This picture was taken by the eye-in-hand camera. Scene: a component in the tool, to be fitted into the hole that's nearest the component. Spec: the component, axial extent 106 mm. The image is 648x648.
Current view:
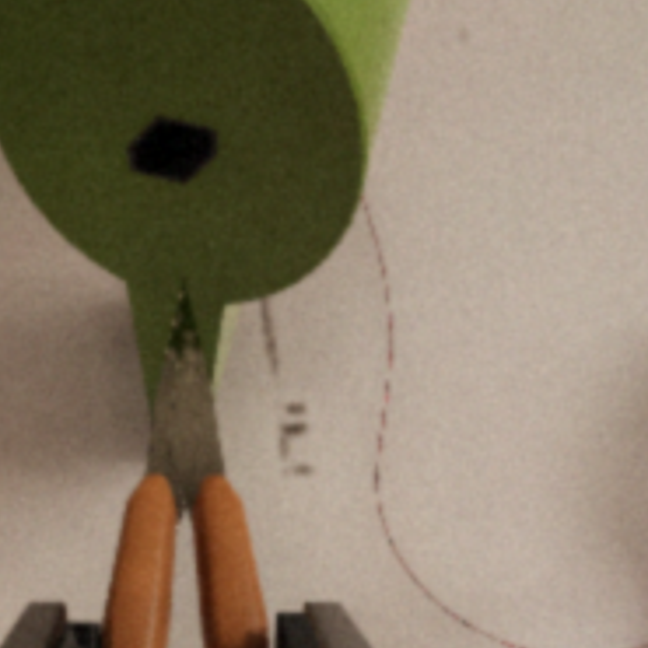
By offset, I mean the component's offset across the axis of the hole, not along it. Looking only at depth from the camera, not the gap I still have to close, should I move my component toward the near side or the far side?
Toward the near side.
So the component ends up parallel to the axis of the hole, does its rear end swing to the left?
Yes
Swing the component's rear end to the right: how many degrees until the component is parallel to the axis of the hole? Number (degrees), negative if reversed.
-14
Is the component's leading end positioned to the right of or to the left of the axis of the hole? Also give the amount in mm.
5 mm right
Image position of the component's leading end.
(183, 283)
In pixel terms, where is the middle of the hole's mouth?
(171, 151)
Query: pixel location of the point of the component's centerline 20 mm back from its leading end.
(184, 437)
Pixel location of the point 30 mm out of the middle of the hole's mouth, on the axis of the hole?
(104, 382)
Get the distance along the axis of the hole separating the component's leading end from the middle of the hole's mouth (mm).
11
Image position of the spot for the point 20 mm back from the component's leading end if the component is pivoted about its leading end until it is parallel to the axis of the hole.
(141, 431)
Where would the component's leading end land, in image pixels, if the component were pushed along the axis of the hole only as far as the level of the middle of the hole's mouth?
(204, 206)
